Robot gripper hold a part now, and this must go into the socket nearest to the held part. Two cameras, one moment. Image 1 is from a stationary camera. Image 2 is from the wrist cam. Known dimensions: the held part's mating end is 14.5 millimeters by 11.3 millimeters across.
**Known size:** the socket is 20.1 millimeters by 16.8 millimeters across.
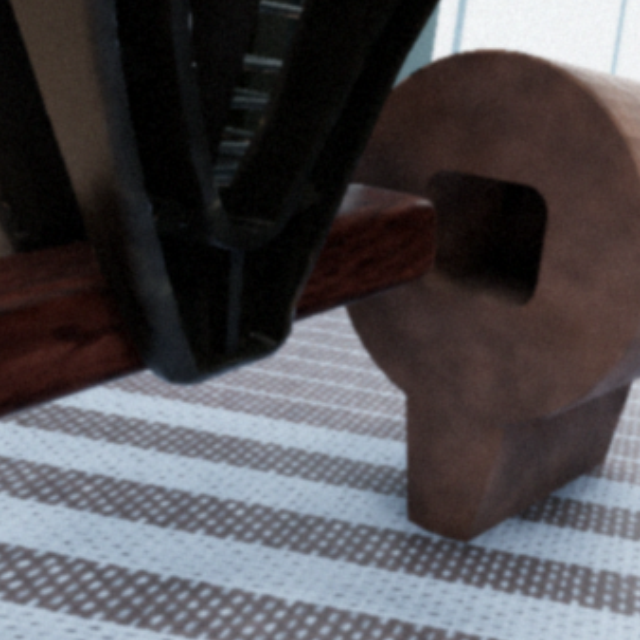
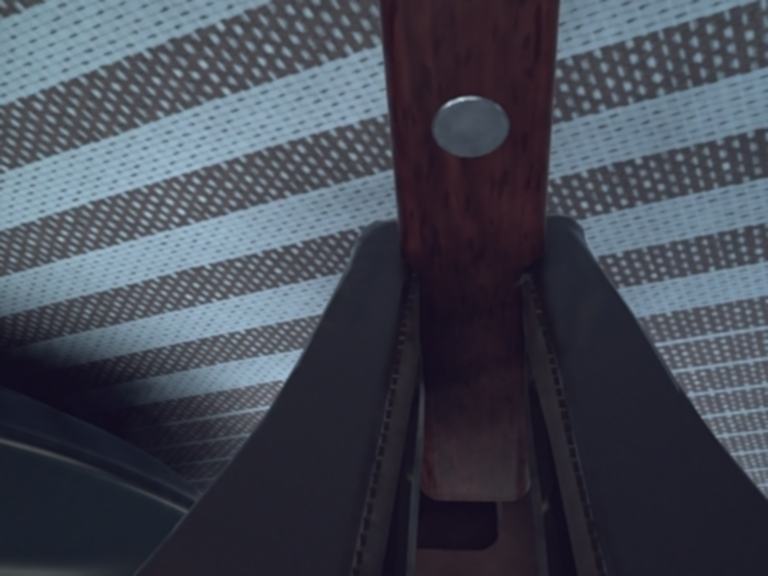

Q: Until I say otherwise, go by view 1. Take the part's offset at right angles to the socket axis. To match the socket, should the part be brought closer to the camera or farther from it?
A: Closer

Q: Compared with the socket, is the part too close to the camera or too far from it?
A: Too far

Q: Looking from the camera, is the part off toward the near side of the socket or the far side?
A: Far side

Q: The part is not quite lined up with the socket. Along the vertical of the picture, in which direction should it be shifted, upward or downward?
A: Downward

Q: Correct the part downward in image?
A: Yes

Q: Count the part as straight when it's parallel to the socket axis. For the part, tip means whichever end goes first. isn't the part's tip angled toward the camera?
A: yes

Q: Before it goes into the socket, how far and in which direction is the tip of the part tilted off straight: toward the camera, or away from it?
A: 2° toward the camera

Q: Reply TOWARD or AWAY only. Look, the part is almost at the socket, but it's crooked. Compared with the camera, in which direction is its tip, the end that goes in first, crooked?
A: TOWARD

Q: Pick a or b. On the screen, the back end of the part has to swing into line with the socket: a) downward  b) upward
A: b
